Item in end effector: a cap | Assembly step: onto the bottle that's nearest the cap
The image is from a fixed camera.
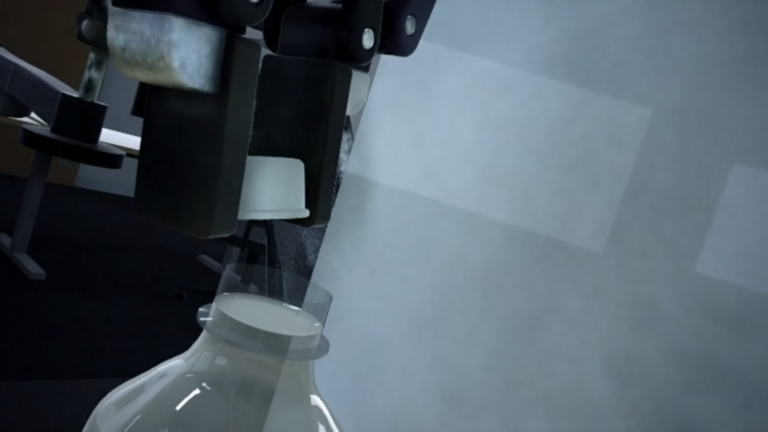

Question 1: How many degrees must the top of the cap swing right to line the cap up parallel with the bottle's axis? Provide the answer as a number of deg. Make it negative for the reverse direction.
16
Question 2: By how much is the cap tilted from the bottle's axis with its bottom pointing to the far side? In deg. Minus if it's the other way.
-5
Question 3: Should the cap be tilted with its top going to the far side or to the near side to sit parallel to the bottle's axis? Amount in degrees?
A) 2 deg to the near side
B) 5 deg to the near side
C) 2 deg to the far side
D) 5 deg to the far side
B
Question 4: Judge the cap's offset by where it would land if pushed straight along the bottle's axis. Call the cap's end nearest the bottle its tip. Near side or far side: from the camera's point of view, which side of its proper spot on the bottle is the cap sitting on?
Near side
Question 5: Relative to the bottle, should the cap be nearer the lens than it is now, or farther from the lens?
Farther
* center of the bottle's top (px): (269, 313)
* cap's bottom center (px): (241, 215)
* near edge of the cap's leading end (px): (235, 219)
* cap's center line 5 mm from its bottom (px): (241, 192)
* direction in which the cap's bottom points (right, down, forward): [-0.01, 1.00, 0.05]
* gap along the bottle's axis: 20 mm
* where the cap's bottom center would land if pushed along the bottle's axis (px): (215, 303)
